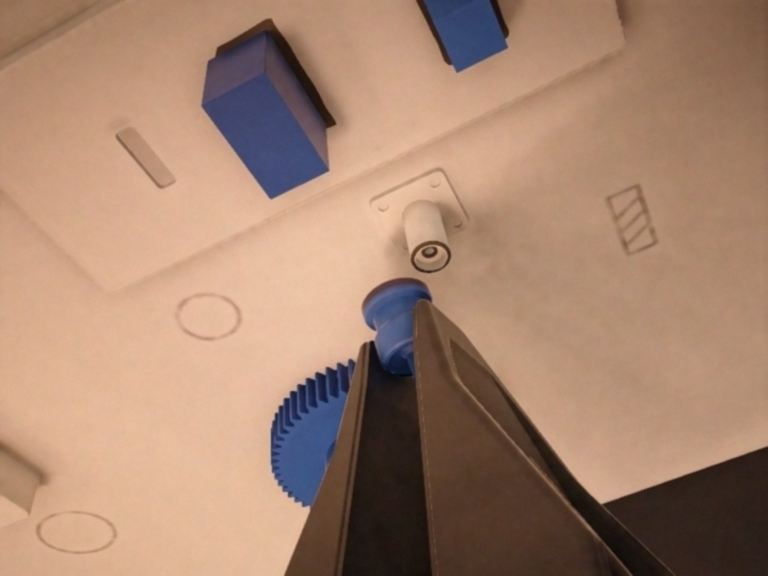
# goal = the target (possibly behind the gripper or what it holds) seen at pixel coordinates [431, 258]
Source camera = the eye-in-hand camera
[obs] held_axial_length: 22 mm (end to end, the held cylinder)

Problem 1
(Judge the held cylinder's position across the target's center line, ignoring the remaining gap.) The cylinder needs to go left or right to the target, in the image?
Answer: Right

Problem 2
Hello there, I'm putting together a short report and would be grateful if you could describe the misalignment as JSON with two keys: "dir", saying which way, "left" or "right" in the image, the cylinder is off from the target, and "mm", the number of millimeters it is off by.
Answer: {"dir": "left", "mm": 9.1}

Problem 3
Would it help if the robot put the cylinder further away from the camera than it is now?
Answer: No

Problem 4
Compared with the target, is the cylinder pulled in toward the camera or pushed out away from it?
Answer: Pushed out

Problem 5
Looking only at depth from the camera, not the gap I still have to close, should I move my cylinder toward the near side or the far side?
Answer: Toward the near side.

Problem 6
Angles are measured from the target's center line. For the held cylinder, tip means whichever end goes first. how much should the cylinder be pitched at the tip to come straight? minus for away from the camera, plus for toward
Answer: -11°

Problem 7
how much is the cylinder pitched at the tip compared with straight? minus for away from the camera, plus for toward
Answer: +11°

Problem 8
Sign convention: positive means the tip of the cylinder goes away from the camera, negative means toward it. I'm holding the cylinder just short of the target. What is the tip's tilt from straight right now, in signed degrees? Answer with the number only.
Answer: -11

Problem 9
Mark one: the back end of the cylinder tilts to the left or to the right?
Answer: right

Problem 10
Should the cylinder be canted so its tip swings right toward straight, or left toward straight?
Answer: Right
